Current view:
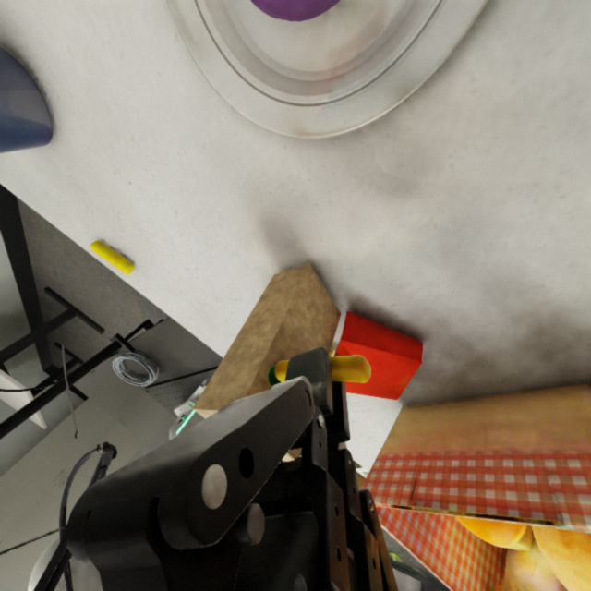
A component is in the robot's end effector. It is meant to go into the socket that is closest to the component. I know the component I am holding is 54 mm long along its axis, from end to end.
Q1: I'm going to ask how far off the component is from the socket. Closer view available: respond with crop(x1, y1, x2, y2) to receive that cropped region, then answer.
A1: crop(230, 320, 340, 430)
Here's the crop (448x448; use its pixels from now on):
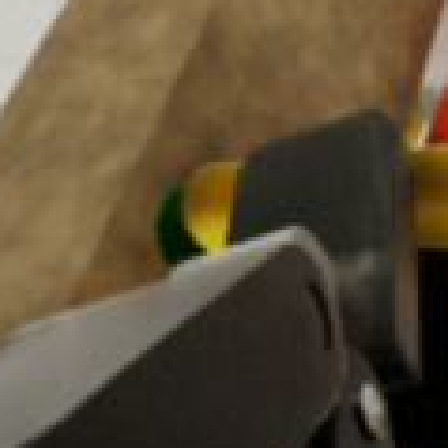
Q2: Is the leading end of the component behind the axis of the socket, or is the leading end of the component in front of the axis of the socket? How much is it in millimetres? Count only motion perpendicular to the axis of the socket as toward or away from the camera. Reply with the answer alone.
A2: behind, 1.5 mm
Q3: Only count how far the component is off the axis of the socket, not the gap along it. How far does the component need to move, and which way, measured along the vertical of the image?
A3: 3.3 mm toward the bottom
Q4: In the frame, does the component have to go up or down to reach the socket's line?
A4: It has to go down in the frame.
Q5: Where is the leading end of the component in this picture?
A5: [203, 212]
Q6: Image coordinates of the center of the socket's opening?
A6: [193, 237]
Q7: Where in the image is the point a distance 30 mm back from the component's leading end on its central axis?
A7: [381, 205]
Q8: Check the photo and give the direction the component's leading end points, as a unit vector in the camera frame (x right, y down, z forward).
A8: [-0.79, 0.19, 0.58]
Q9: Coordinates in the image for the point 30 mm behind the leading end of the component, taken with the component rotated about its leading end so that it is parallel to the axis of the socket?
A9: [383, 203]
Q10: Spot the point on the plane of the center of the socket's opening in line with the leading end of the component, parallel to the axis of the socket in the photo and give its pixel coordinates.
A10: [199, 212]
